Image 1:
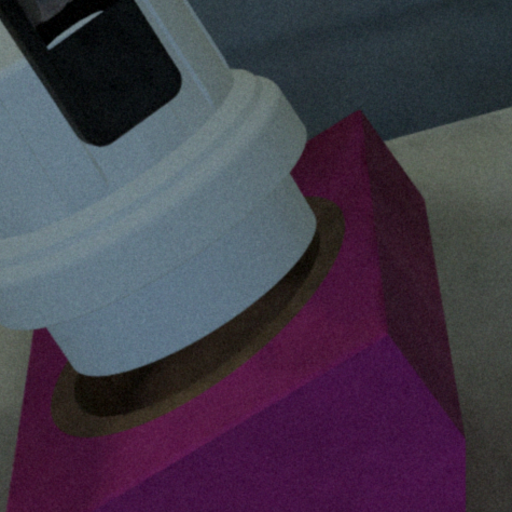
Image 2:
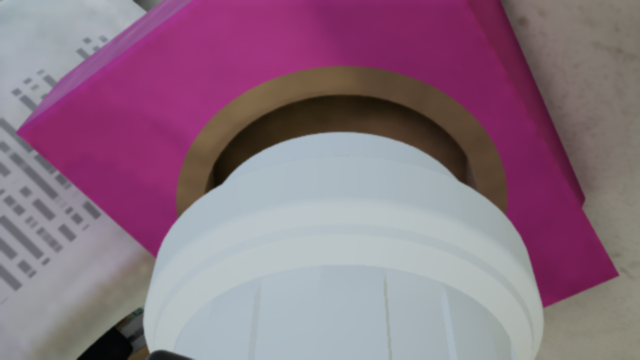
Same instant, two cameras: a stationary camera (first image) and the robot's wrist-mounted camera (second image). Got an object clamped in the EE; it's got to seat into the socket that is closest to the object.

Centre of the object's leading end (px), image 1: [193, 290]
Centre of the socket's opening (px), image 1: [195, 313]
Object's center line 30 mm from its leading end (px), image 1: [116, 168]
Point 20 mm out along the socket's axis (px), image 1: [138, 239]
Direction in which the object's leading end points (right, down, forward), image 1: [0.51, 0.81, 0.28]
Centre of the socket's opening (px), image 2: [341, 218]
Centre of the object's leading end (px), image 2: [340, 239]
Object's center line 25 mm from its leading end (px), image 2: [341, 335]
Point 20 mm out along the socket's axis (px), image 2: [343, 282]
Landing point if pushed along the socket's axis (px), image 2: [340, 229]
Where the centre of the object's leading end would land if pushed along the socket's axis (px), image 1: [203, 303]

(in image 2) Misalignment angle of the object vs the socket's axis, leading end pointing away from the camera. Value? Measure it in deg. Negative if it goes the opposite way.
-5

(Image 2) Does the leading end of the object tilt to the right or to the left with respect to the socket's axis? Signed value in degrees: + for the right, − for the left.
1

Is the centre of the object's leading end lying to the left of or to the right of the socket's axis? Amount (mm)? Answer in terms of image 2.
Left, 0.4 mm

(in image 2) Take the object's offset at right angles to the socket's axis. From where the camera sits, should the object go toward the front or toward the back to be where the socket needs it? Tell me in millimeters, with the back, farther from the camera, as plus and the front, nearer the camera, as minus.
-3.0 mm

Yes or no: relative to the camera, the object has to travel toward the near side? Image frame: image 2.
Yes
